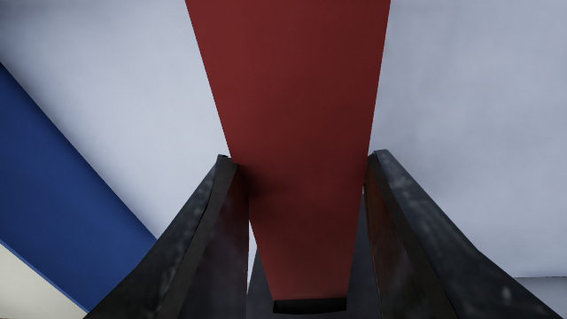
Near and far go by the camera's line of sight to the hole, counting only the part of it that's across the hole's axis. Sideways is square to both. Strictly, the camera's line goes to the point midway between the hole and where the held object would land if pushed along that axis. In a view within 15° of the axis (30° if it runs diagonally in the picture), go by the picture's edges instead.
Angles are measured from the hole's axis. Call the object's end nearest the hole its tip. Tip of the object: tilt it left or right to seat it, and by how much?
Right by 7°
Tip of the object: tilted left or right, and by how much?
Left by 7°
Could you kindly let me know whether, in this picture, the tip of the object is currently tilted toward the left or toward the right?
The tip is tilted toward the left.
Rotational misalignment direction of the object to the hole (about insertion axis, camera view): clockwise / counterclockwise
counterclockwise
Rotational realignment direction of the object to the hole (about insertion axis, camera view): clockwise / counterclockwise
clockwise
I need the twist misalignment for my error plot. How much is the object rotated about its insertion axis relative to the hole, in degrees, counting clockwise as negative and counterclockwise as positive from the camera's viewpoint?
6°
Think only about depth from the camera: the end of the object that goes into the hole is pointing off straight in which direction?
Away from the camera
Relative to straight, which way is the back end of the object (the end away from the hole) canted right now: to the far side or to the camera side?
Camera side
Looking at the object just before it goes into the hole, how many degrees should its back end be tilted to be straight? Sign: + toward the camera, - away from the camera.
-17°
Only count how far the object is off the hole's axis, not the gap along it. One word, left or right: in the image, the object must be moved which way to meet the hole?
left
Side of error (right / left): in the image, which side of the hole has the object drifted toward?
Right
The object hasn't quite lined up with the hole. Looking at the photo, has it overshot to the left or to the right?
It has overshot to the right.
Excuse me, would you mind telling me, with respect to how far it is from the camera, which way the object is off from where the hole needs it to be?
Too near the camera
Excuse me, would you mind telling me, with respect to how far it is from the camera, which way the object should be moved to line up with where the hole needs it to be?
Farther from the camera
